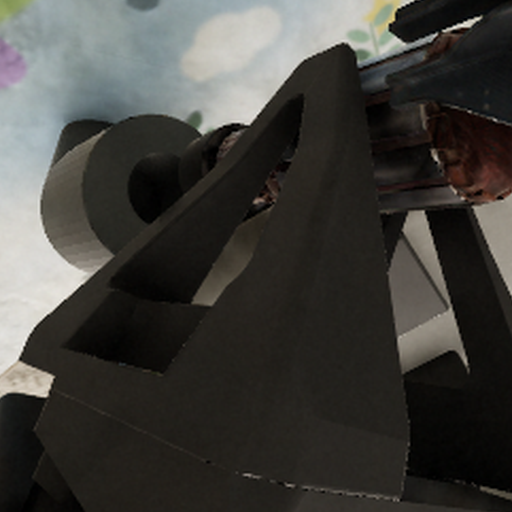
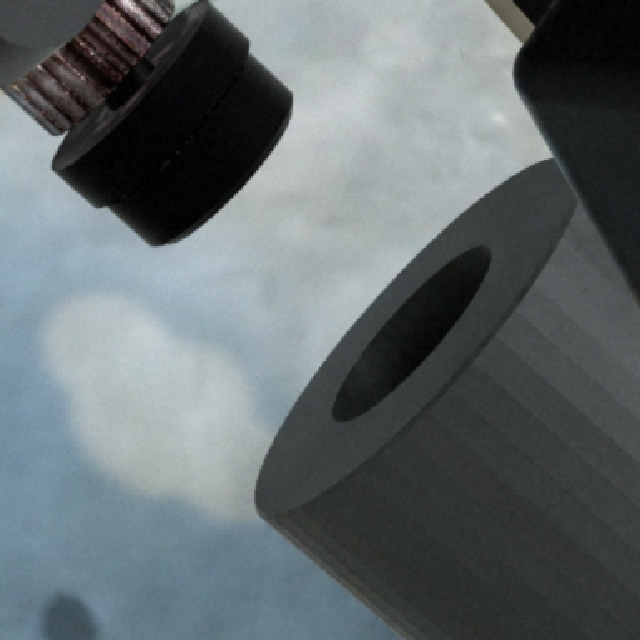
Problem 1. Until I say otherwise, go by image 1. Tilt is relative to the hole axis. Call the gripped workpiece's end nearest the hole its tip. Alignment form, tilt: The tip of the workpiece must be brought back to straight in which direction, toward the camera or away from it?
The tip must be brought back 3° toward the camera.

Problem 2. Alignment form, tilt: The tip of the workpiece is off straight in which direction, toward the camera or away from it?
The tip is off straight by 3° away from the camera.

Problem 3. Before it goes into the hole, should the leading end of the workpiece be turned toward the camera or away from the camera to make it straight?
toward

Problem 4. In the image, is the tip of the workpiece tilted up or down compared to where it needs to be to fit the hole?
up
